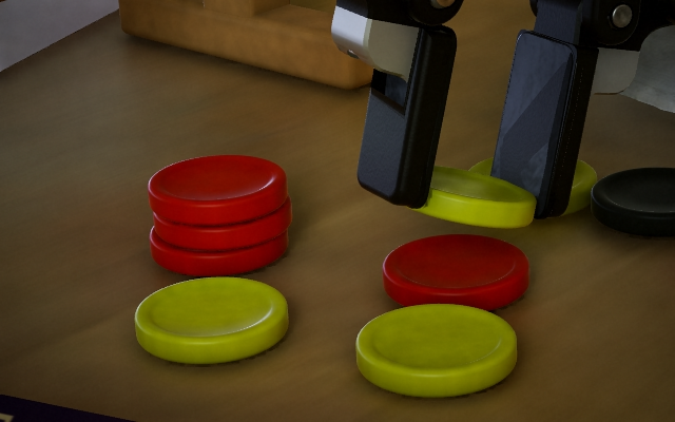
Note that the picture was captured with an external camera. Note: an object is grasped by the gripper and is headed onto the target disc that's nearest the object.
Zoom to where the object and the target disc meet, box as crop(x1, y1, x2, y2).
crop(320, 60, 640, 380)
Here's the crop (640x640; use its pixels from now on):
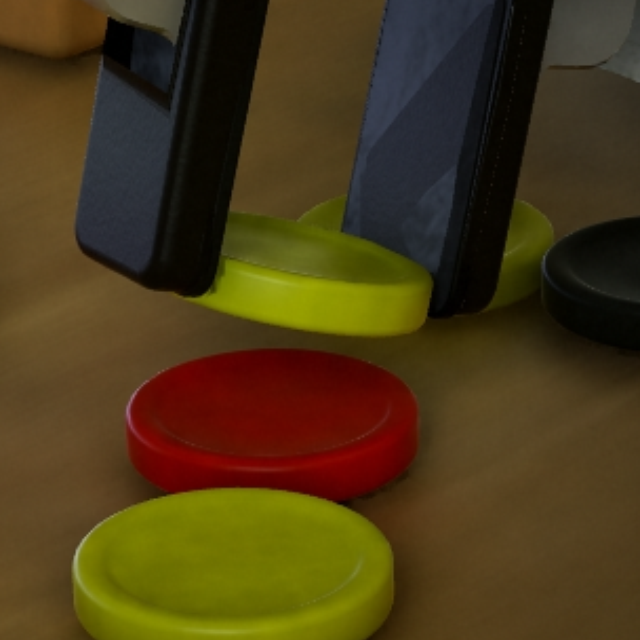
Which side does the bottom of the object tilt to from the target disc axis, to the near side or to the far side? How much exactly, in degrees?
near side, 10°
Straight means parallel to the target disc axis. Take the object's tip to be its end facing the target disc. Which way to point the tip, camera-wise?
Away from the camera.
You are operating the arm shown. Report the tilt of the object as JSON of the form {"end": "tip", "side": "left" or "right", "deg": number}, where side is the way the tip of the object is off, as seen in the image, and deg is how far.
{"end": "tip", "side": "left", "deg": 13}
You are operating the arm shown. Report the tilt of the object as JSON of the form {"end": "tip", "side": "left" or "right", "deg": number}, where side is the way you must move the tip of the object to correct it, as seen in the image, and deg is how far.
{"end": "tip", "side": "right", "deg": 13}
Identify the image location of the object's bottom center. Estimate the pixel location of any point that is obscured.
(278, 296)
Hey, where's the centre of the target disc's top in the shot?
(271, 402)
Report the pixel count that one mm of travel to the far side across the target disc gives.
3.7
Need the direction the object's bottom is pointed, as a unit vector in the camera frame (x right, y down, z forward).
[-0.18, 0.96, 0.22]
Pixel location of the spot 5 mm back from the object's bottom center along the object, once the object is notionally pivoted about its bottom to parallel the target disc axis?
(276, 252)
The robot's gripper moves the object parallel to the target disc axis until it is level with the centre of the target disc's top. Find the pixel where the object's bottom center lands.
(280, 401)
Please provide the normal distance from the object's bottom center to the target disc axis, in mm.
1.0 mm
